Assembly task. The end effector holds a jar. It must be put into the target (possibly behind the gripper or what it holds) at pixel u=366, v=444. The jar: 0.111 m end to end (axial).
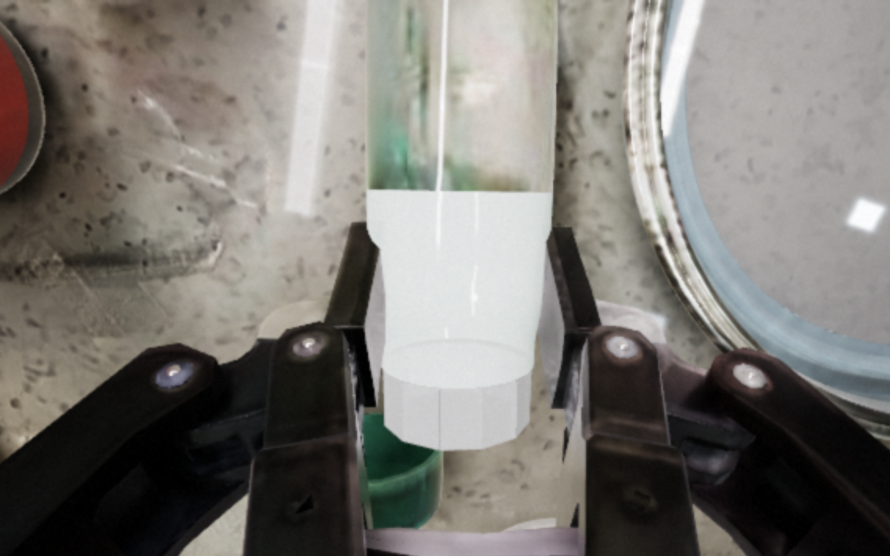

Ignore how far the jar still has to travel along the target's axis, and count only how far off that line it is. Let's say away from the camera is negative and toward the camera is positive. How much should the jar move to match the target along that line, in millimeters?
-10.9 mm

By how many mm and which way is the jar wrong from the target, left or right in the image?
23.5 mm right
